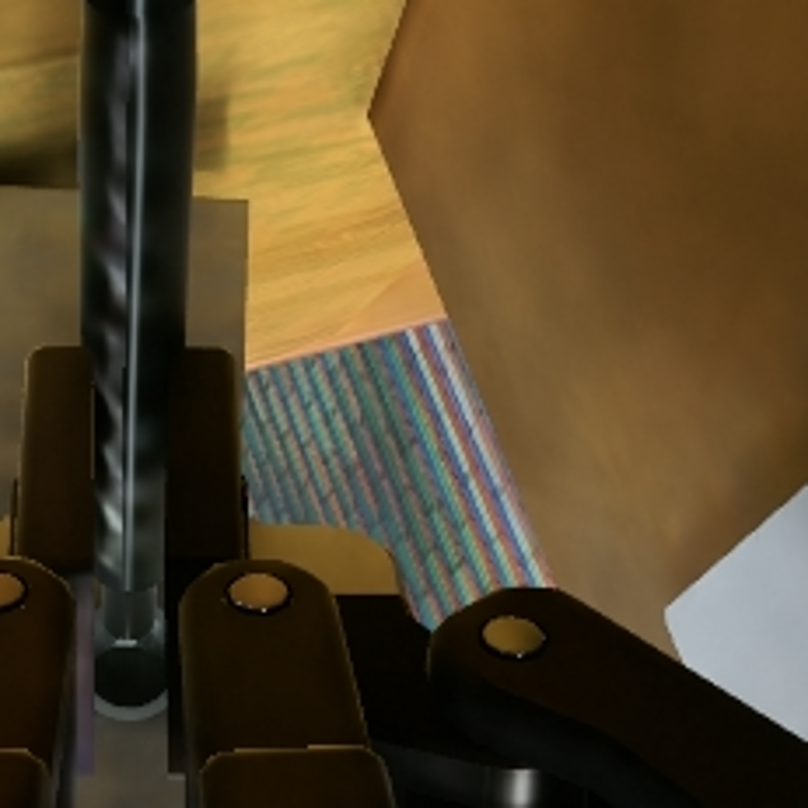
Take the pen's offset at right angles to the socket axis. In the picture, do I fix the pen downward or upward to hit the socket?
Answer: Fix it downward in the picture.

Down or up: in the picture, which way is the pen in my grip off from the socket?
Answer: up

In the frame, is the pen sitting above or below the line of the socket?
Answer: Above

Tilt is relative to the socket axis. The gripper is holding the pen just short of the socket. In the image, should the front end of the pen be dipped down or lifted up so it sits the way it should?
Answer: up
